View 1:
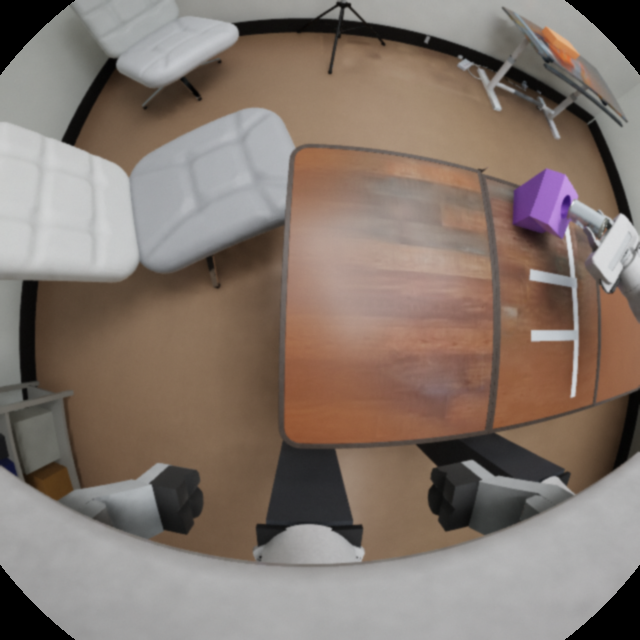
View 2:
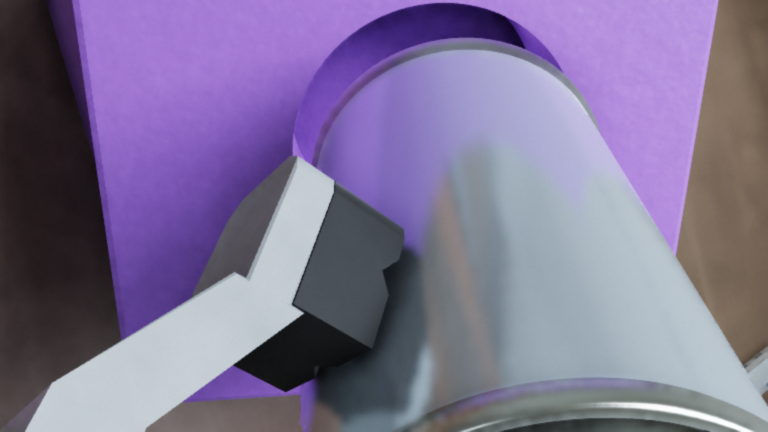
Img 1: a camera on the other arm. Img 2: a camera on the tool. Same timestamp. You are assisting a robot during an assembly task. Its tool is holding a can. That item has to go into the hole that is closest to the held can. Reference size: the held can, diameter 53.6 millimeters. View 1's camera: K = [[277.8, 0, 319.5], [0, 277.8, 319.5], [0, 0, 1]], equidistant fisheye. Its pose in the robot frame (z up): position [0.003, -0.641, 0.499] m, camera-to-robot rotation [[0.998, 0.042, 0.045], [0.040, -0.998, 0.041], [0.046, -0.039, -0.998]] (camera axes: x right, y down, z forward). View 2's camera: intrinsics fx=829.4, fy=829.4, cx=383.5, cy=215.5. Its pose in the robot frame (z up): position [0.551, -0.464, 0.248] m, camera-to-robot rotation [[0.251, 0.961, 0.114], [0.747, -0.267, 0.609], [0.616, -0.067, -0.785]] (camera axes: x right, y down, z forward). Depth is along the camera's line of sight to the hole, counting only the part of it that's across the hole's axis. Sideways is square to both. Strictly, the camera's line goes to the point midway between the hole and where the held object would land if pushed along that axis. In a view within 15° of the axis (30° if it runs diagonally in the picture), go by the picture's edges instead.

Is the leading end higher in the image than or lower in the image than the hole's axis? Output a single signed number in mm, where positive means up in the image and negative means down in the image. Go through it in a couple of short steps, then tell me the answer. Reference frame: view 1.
Leading end at x=571, y=209, hole at x=565, y=206
Gap along the axis ≈ 16.8 mm
Pushed straight in, it lands at x=565, y=206
Its miss has a component of 0.3 px up in the image
Scale that way ≈ 0.42 px/mm
Offset = 0.3 / 0.42 = 0.7 mm
So: 0.7

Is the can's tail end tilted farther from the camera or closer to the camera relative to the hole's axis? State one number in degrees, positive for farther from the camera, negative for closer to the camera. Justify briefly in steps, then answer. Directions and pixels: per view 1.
If it were straight, the can would be seen about 69° from end-on
It's seen about 75° from end-on
Its tail end leans 75 - 69 = 6° farther from the camera, so its leading end points closer to the camera
So: 6

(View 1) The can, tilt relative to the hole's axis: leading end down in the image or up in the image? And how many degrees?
up, 6°

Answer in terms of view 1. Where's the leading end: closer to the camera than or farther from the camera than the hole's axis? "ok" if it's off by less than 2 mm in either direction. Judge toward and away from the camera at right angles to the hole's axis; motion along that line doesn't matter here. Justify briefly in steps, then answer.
View 1: leading end at x=571, y=209, hole at x=565, y=206
View 2: leading end at x=456, y=176, hole at x=437, y=149
Let g be the gap along the axis, d the offset away from view 1's camera, and s the offset downward in view 1
s ≈ -0.7 mm
In view 1 it looks 15.4 mm out along the axis: 0.93 g + 0.37 d = 15.4
In view 2 it looks 6.1 mm out along the axis: 0.38 g + 0.9 d - 0.22 s = 6.1
Solving: g = 16.7 mm, d = -0.5 mm
So: ok

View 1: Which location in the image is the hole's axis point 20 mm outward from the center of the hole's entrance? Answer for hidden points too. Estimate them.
x=572, y=210

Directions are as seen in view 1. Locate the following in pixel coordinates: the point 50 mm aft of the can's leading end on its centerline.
x=589, y=220

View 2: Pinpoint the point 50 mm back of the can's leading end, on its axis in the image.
x=498, y=351

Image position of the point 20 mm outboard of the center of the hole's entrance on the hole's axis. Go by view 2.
x=456, y=185

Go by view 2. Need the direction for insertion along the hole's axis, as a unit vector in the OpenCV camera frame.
[-0.12, -0.41, 0.91]

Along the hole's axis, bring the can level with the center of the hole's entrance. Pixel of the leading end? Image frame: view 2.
x=439, y=146
